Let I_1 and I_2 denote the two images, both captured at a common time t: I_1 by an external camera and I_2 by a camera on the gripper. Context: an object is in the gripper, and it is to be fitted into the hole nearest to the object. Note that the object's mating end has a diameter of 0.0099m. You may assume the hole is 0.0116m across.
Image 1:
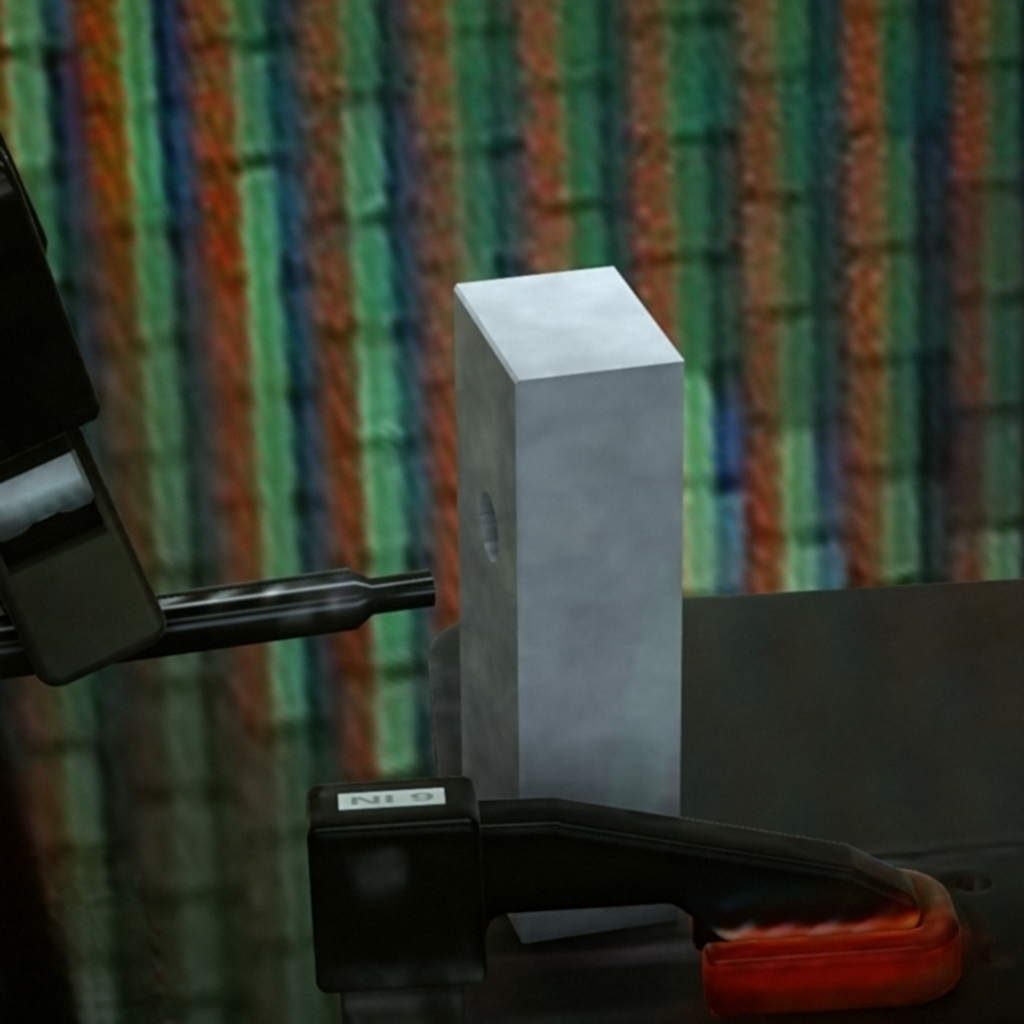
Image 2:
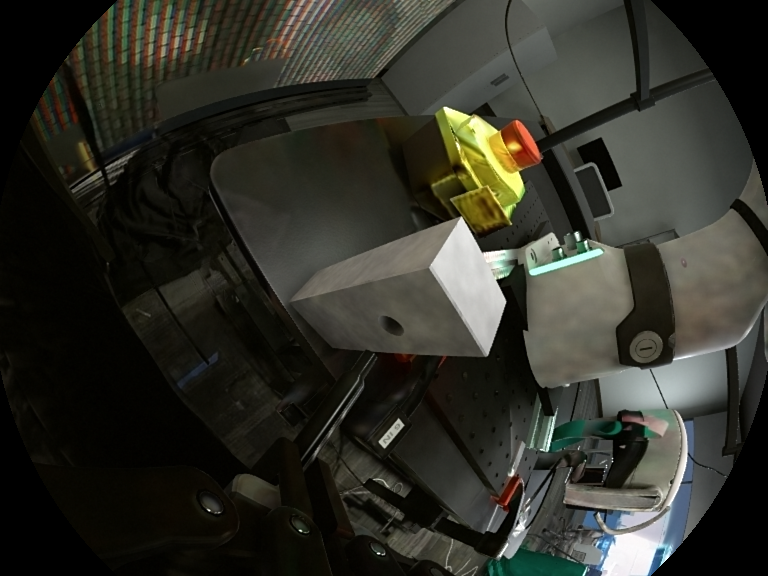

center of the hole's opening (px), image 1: [489, 526]
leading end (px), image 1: [430, 588]
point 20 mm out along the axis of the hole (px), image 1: [367, 542]
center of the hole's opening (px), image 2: [390, 326]
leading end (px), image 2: [371, 354]
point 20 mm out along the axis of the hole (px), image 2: [362, 367]
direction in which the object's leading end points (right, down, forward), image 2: [0.50, -0.67, 0.55]
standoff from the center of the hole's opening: 10.9 mm
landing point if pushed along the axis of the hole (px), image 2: [384, 333]
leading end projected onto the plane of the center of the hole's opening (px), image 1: [496, 579]
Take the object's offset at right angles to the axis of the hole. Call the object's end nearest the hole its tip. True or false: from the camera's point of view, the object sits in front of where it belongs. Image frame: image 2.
False
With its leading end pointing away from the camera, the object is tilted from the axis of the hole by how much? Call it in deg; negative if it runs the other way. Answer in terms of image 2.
0
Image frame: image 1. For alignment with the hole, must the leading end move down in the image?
no
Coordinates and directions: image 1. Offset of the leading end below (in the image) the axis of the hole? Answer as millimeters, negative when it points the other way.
+8.5
